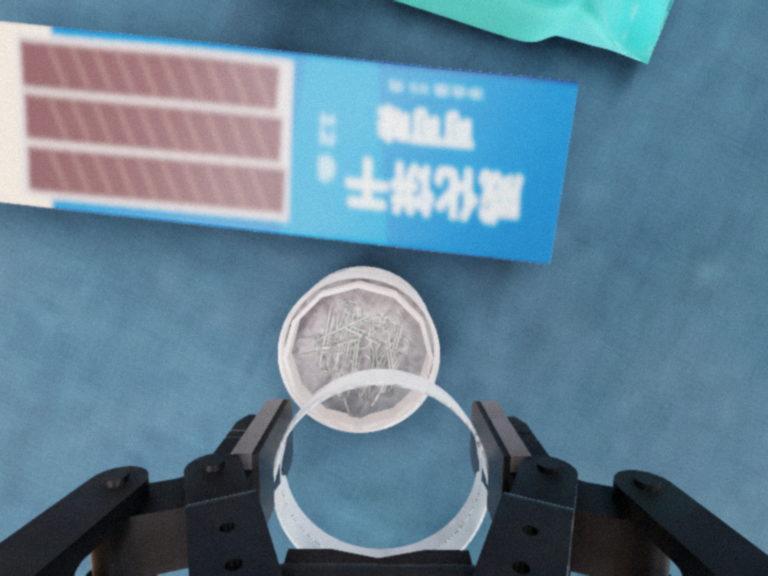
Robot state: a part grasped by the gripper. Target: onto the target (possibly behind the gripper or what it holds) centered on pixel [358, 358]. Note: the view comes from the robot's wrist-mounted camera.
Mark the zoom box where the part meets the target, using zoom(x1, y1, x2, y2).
zoom(120, 116, 580, 576)
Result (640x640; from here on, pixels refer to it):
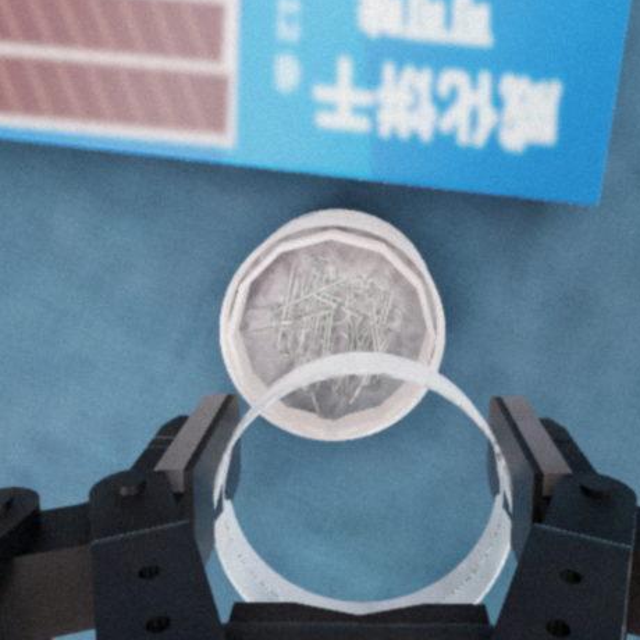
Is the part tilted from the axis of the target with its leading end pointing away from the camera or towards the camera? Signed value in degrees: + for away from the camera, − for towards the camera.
-2
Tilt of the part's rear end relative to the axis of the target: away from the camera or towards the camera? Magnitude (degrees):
Away, 2°
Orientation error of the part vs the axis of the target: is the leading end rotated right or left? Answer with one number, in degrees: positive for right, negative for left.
-1
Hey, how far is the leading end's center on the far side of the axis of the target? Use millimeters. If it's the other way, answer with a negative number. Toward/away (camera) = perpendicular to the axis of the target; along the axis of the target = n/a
23.8
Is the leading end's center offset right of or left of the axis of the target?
Right
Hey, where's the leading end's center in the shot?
(363, 481)
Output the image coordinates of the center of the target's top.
(331, 337)
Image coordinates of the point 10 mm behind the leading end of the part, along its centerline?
(363, 507)
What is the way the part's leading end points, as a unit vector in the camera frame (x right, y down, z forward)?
[0.00, -0.16, 0.99]
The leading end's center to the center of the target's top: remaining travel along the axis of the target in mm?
23.7 mm
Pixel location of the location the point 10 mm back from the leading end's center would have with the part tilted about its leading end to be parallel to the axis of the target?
(362, 505)
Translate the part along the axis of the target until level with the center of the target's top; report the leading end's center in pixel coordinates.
(363, 434)
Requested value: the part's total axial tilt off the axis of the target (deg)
2°
